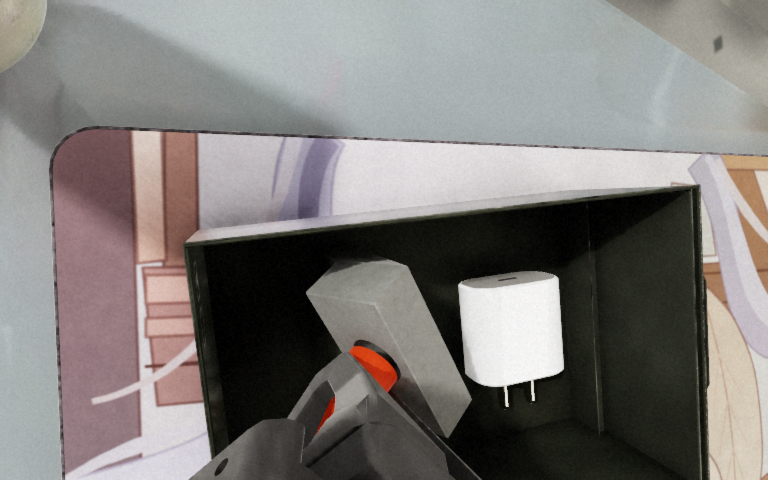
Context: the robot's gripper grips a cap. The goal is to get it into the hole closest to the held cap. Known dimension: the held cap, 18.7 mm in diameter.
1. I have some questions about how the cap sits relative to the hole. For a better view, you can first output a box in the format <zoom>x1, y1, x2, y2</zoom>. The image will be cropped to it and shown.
<zoom>320, 290, 420, 390</zoom>
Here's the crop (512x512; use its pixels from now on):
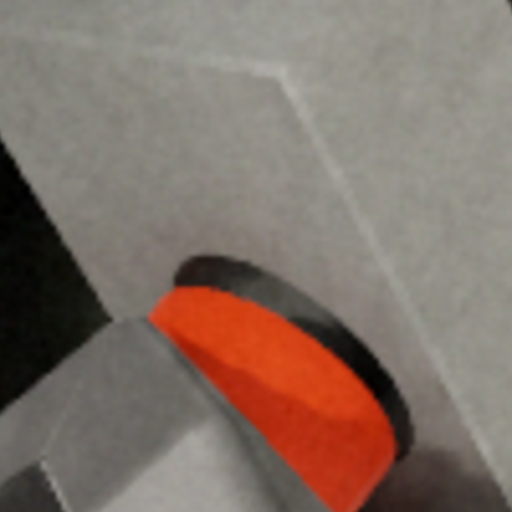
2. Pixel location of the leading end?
(274, 382)
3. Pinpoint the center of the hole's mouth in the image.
(290, 361)
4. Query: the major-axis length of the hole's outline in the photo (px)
297
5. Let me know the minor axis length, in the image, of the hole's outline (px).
122
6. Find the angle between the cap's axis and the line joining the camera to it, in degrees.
67
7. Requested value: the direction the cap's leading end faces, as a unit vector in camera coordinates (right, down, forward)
[0.52, -0.64, 0.57]
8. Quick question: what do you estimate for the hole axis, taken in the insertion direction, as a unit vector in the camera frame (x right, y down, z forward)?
[0.57, -0.59, 0.57]
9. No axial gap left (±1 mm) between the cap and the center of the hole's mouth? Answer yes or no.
yes
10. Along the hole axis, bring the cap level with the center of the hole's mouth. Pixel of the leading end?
(280, 375)
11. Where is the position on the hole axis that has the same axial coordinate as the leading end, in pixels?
(284, 369)
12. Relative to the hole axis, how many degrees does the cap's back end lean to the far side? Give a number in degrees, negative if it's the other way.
0
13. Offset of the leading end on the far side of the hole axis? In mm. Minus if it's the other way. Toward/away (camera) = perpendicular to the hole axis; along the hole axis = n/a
2.7
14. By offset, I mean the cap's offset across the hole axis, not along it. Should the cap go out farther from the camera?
No
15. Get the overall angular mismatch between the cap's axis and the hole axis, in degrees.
4
